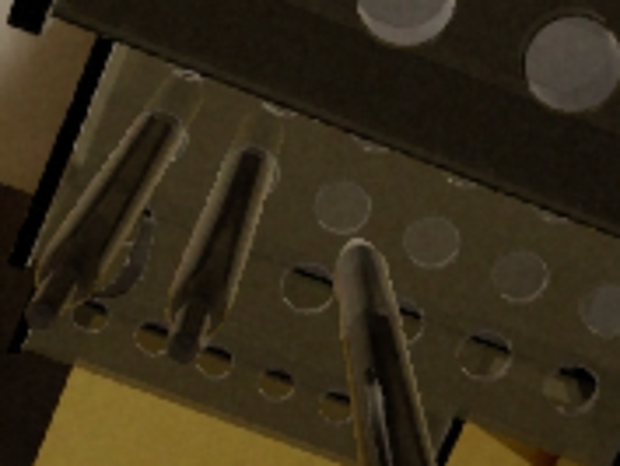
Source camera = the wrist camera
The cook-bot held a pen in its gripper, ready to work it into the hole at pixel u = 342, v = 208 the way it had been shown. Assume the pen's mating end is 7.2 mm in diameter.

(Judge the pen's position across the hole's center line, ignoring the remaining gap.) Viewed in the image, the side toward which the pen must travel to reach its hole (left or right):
Left

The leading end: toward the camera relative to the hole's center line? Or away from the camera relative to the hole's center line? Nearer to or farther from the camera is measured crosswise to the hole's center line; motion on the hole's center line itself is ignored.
away

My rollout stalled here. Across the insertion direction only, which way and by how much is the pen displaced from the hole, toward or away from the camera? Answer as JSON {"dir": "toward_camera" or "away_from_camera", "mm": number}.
{"dir": "away_from_camera", "mm": 7.8}

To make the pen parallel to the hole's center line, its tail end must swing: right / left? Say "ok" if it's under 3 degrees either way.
ok

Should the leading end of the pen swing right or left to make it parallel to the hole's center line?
right

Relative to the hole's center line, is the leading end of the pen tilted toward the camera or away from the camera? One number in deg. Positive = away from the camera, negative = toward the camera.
3
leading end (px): (356, 245)
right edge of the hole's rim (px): (368, 207)
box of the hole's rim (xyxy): [316, 183, 368, 233]
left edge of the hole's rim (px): (315, 210)
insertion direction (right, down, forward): [-0.05, -0.16, 0.99]
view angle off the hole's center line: 19 degrees
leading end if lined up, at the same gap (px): (342, 210)
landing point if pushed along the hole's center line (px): (356, 243)
